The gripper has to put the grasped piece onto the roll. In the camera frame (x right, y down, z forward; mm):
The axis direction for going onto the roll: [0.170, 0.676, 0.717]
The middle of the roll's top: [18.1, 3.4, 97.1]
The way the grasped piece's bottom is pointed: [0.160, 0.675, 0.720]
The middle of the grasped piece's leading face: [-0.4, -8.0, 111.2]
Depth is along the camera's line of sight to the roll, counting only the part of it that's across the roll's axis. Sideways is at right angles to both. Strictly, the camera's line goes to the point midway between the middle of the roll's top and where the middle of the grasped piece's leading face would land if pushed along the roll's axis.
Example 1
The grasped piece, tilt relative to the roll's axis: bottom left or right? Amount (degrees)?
left, 1°
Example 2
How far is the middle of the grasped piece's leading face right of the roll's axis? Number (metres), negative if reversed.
-0.018
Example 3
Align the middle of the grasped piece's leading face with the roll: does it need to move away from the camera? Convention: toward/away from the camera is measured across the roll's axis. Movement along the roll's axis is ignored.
no
